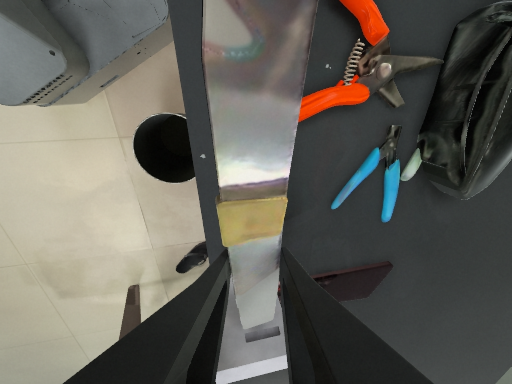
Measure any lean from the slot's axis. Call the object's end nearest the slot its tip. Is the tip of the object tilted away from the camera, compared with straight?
Yes
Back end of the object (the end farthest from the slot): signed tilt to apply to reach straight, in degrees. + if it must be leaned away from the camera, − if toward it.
14°
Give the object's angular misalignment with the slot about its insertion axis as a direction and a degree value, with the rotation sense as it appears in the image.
anticlockwise 5 deg
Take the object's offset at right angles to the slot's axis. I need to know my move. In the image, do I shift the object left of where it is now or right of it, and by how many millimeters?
Right of it, 4 mm
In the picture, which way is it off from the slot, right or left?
left
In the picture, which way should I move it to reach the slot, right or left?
right
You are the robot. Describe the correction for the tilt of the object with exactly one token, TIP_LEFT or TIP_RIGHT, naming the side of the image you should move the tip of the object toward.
TIP_RIGHT
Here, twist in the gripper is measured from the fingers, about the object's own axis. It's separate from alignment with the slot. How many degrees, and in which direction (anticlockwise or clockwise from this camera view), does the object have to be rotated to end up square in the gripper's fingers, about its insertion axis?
17°, clockwise
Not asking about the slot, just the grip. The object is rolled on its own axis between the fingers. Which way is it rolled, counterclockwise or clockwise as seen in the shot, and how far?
Counterclockwise, 17°
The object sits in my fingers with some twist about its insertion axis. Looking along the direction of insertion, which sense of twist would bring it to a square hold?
Clockwise
